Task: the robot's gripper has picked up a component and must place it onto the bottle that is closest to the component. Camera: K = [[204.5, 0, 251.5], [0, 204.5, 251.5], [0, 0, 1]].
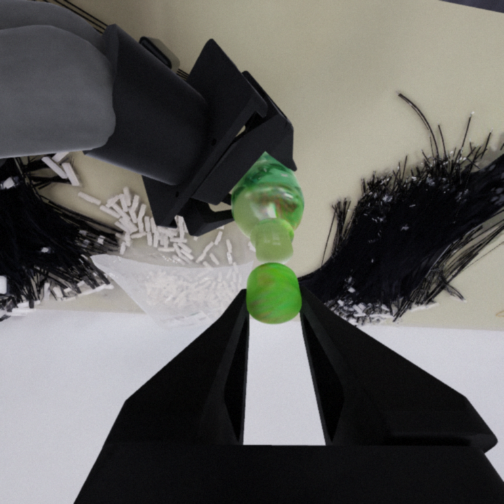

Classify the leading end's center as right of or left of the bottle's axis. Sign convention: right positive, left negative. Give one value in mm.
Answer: -3.8
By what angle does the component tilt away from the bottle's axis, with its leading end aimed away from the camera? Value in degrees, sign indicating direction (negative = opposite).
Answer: 11.9
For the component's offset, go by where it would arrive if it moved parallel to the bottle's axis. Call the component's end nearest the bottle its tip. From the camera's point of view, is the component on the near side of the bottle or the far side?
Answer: The far side.
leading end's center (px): (271, 282)
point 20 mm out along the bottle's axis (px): (277, 277)
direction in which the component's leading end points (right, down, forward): [0.03, -0.50, 0.87]
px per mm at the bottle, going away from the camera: 1.1
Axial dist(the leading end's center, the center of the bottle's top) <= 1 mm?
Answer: no
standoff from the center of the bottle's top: 18.9 mm
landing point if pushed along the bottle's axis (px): (269, 260)
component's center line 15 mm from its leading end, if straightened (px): (274, 304)
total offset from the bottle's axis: 7.1 mm
